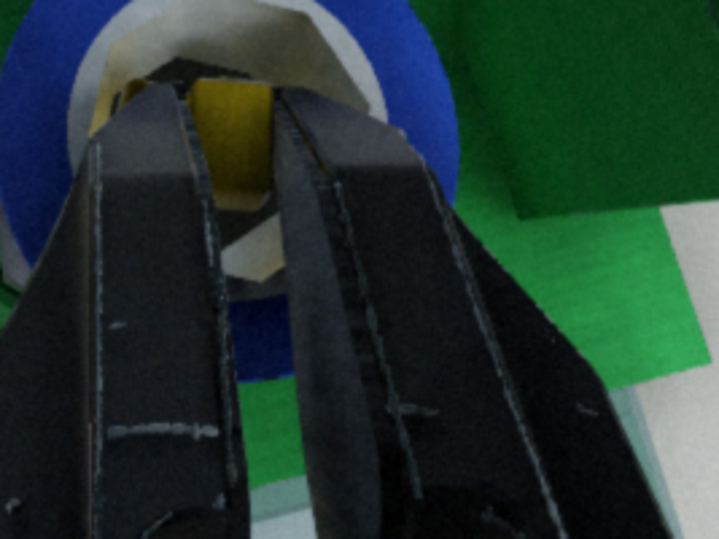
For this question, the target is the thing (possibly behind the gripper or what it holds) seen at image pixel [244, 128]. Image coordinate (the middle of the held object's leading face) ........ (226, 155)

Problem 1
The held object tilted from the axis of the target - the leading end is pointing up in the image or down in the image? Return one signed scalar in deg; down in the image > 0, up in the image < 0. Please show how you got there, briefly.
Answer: Leading end at (226, 155)
10 mm back along its center line: (233, 127)
If it were straight, that would be at (245, 144)
The difference has a component of 17.3 px up in the image
At about 11.12 px/mm, that's 17.3 / 11.12 = 1.6 mm
Its back end leans asin(1.6 / 10) = 9° that way, so its leading end points down in the image
Answer: 9

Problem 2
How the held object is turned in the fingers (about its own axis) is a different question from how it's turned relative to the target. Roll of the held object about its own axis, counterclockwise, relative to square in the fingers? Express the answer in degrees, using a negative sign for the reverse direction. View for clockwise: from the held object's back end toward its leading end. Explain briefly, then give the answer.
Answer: Across its leading end, its midline runs from (185, 152) to (266, 158)
Square in the fingers, that would run from (185, 156) to (266, 154)
So it's rolled about 6° clockwise
Answer: -6

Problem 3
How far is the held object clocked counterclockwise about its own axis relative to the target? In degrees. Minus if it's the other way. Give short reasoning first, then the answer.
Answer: Across its leading end, its midline runs from (185, 152) to (266, 158)
Matched to the target, that would run from (185, 150) to (266, 160)
So it's rolled about 2° counterclockwise
Answer: 2

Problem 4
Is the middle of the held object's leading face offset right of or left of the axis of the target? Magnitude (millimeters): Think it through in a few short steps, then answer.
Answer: Leading end at (226, 155), target at (244, 128)
Gap along the axis ≈ 8.7 mm
Pushed straight on, it lands at (211, 163)
Its miss has a component of 34.3 px left
Scale that way ≈ 9.2 px/mm
Offset = 34.3 / 9.2 = 3.7 mm
Answer: Left, 3.7 mm

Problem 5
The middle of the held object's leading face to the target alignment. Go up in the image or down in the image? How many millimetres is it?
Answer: Up, 3.8 mm

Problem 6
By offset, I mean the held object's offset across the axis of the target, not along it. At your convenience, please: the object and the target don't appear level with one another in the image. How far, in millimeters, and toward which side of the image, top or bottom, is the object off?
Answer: Toward the bottom, 3.8 mm

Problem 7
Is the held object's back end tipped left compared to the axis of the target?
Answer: Yes

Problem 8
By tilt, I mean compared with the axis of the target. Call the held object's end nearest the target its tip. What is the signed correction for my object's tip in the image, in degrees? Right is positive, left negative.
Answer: -6°
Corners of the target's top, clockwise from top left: (213, 72), (286, 82), (277, 185), (202, 174)
